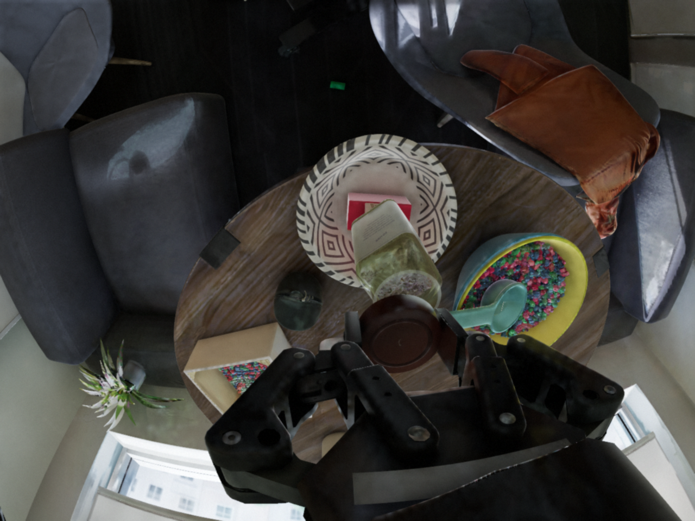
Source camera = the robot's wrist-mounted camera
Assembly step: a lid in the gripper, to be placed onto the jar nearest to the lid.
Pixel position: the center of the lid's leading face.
(396, 329)
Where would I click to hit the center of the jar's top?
(407, 300)
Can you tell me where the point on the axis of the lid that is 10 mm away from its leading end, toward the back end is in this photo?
(400, 341)
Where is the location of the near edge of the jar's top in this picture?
(400, 271)
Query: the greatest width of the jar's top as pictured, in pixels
69 px
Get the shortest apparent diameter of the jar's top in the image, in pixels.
55 px
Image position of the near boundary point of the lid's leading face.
(386, 296)
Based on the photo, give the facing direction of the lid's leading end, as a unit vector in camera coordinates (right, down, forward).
[-0.04, -0.46, 0.89]
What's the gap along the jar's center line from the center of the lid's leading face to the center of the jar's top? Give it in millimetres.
10.6 mm
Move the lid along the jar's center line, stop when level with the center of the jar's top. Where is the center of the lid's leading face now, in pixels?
(394, 316)
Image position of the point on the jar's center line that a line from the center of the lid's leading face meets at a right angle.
(411, 311)
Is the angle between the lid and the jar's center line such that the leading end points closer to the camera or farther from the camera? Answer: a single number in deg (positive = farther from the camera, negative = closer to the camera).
+0.6
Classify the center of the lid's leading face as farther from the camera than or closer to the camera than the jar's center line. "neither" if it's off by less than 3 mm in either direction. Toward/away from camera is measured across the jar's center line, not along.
farther
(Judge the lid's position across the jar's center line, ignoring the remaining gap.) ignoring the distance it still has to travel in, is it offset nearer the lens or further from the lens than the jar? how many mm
further from the lens, 8.8 mm
